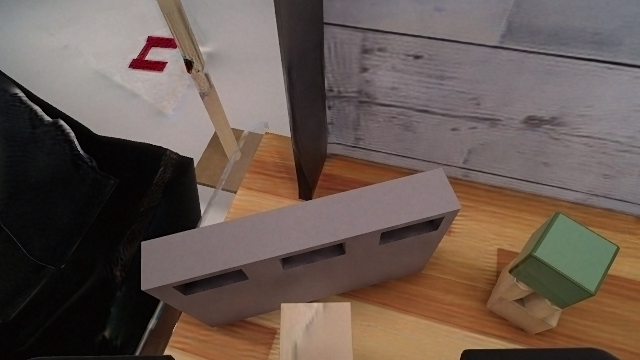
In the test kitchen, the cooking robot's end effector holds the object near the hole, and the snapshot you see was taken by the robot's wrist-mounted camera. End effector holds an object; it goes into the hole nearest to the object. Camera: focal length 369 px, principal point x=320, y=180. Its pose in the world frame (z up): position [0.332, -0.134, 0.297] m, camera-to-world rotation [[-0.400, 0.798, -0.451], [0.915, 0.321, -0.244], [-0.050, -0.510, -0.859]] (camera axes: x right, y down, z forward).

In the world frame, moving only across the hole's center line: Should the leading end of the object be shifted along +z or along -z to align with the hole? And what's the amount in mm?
-z, 2.4 mm

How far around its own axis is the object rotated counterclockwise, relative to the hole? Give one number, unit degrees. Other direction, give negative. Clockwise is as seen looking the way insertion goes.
-2

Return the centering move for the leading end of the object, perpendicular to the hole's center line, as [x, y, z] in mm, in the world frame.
[-2.5, 3.2, -2.4]

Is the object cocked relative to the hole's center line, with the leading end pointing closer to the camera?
yes

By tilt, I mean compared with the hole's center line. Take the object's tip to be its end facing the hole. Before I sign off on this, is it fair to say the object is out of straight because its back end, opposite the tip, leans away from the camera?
Yes

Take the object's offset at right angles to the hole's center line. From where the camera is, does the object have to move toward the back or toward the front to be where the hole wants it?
back

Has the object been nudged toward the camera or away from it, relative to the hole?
Toward it

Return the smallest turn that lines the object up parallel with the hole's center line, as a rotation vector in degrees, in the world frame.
[3, -3, 13]

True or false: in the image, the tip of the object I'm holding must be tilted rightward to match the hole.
False

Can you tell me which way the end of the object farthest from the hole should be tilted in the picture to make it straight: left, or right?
Right

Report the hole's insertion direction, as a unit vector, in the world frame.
[-0.79, -0.61, 0.00]

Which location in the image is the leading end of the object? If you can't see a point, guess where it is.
x=316, y=304

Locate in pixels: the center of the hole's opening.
x=313, y=256

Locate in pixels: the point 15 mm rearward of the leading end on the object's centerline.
x=316, y=342

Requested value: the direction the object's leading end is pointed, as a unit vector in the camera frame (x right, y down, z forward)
[-0.01, -0.89, 0.45]

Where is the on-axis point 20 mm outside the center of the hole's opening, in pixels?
x=324, y=299

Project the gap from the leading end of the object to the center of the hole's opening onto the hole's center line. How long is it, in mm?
21.9 mm

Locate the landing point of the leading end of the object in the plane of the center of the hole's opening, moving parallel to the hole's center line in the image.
x=304, y=257

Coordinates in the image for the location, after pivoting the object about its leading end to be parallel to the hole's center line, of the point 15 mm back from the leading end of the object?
x=324, y=341

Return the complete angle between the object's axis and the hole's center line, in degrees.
14°
